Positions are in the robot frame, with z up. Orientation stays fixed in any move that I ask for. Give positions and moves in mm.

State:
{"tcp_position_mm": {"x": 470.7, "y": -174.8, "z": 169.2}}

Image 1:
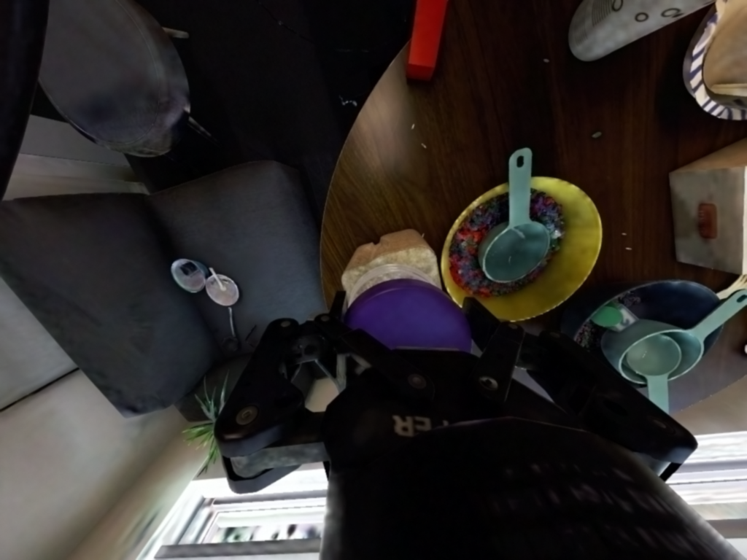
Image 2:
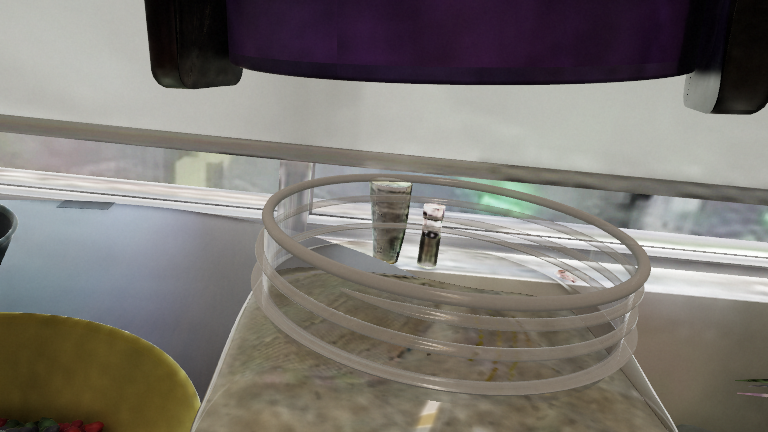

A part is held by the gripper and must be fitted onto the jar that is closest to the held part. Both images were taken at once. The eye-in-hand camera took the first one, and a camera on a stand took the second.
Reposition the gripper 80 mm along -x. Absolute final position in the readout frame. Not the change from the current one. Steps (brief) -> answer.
Now at {"x": 470.7, "y": -174.8, "z": 169.2}
Move by {"x": -80.0, "y": 0.0, "z": 0.0}
x: 470.7 - 80.0 = 390.7
y: -174.8 + 0.0 = -174.8
z: 169.2 + 0.0 = 169.2
Final answer: {"x": 390.7, "y": -174.8, "z": 169.2}
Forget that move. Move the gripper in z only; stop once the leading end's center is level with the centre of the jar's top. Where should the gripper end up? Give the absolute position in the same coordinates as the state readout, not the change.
{"x": 470.7, "y": -174.8, "z": 133.4}
